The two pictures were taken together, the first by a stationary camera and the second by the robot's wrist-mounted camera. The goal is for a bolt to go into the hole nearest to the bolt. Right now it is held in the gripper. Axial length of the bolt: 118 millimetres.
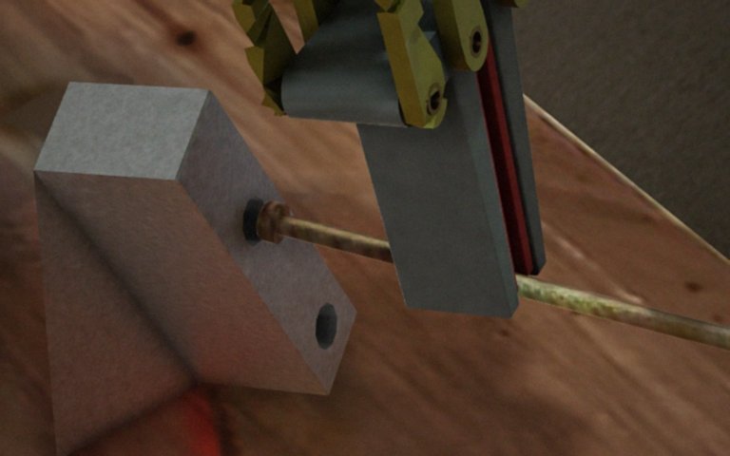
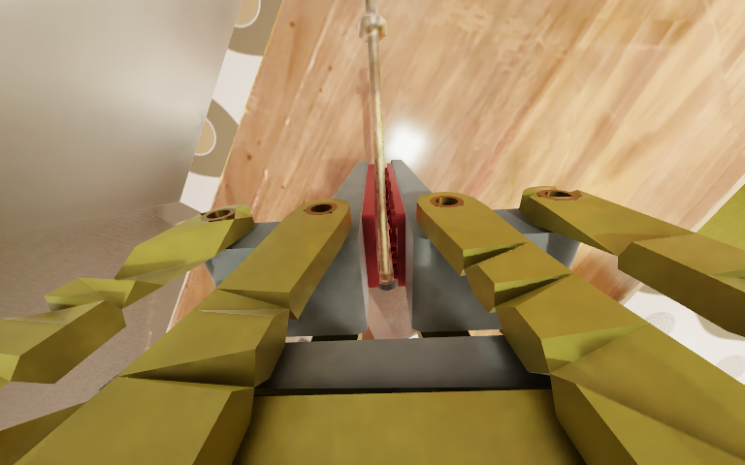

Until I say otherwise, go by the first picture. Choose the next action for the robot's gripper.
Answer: Swing the bolt's back end 9° toward the top of the picture and 6° to the near side, pivoting on its leading end. Then guide it straight in.
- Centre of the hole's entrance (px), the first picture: (254, 221)
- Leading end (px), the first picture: (263, 219)
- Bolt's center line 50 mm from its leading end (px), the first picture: (488, 277)
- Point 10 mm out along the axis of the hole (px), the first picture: (297, 224)
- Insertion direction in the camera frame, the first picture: [-0.90, -0.07, 0.44]
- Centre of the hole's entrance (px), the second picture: (386, 283)
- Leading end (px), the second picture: (385, 280)
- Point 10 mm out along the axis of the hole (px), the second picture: (385, 267)
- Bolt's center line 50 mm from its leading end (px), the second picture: (380, 181)
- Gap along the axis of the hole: 2 mm
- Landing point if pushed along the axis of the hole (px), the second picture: (385, 283)
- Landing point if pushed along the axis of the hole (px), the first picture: (255, 218)

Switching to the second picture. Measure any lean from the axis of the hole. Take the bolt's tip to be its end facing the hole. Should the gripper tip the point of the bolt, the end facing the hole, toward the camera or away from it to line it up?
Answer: Away from it

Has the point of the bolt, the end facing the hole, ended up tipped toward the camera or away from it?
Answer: Toward the camera
